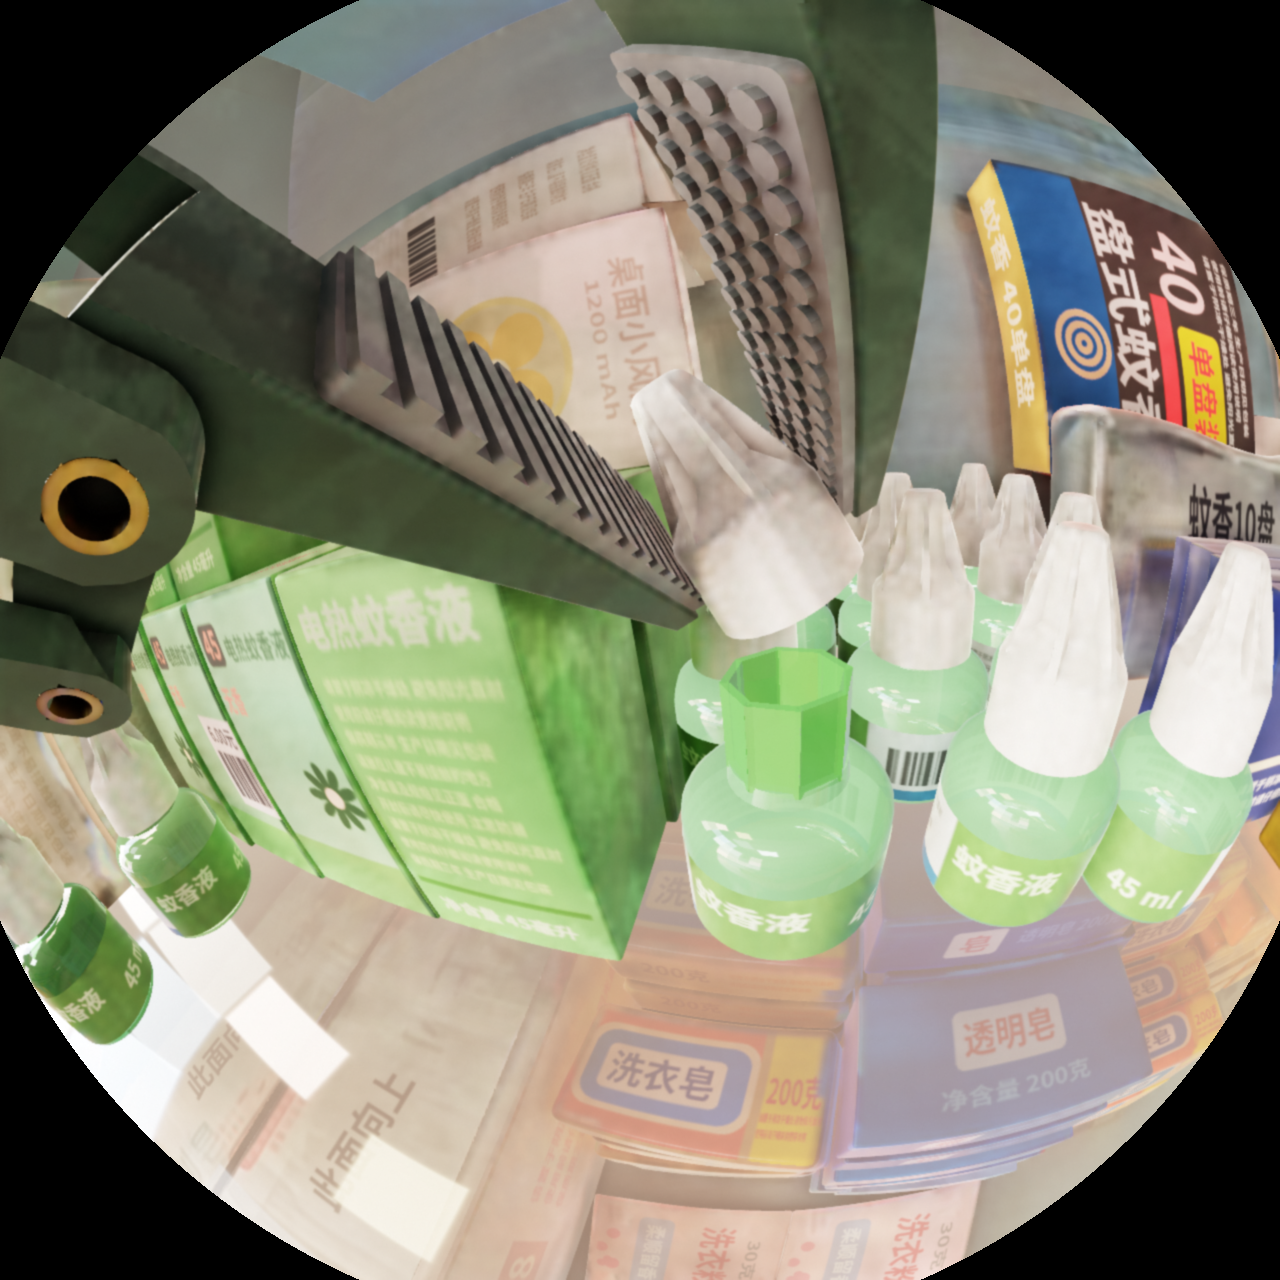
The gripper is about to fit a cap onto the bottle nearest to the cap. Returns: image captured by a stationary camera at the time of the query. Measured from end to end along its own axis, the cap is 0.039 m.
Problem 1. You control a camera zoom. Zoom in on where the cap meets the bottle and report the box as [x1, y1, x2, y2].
[510, 250, 1020, 760]
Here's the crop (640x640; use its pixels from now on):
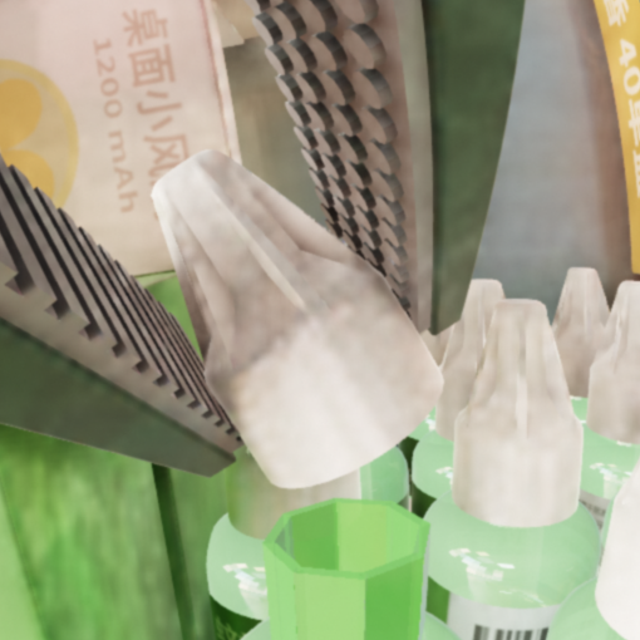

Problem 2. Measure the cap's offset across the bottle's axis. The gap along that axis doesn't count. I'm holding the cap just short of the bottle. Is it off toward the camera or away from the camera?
It's off away from the camera.

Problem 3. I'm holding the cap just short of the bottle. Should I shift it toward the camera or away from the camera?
I should shift it toward the camera.

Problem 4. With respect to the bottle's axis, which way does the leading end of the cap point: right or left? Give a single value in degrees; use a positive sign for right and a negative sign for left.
26
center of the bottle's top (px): (348, 533)
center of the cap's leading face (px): (352, 423)
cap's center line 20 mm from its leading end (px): (271, 295)
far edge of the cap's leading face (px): (346, 389)
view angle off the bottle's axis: 62°
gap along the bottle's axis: 11 mm
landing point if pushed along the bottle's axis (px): (356, 500)
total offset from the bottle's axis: 10 mm
